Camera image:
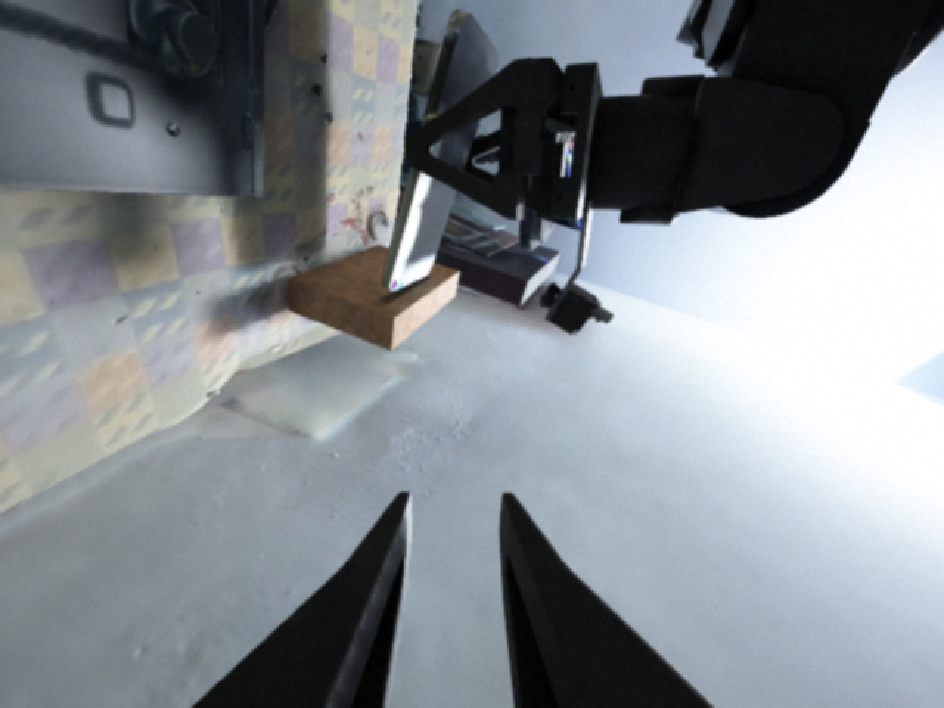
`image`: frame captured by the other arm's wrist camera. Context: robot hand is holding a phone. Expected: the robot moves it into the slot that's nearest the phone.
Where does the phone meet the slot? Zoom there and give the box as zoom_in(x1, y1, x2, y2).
zoom_in(170, 0, 590, 420)
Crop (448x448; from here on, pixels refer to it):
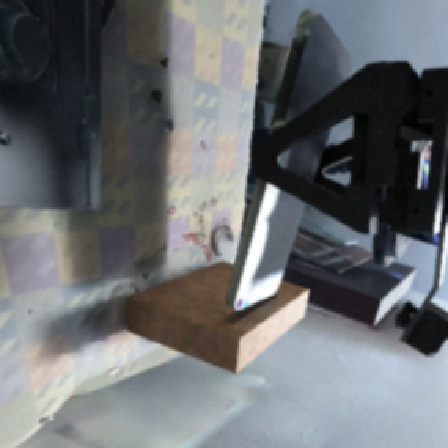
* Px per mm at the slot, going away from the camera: 0.6
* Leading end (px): (252, 300)
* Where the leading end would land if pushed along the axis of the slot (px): (251, 307)
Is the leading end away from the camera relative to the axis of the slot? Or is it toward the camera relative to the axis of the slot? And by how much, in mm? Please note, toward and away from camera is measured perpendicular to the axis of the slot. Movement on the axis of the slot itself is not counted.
Hard to tell from this view: probably between 11 mm toward and 1 mm away. A closer look or another angle would help.
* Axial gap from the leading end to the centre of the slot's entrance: 6 mm
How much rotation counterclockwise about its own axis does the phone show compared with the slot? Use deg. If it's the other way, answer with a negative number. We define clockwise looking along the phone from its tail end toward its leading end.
-0.3
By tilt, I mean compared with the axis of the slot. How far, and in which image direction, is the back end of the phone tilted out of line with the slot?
9.0° to the right
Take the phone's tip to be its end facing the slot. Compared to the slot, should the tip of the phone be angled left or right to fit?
Right.
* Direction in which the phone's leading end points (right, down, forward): [-0.35, 0.81, 0.48]
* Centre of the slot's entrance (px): (252, 306)
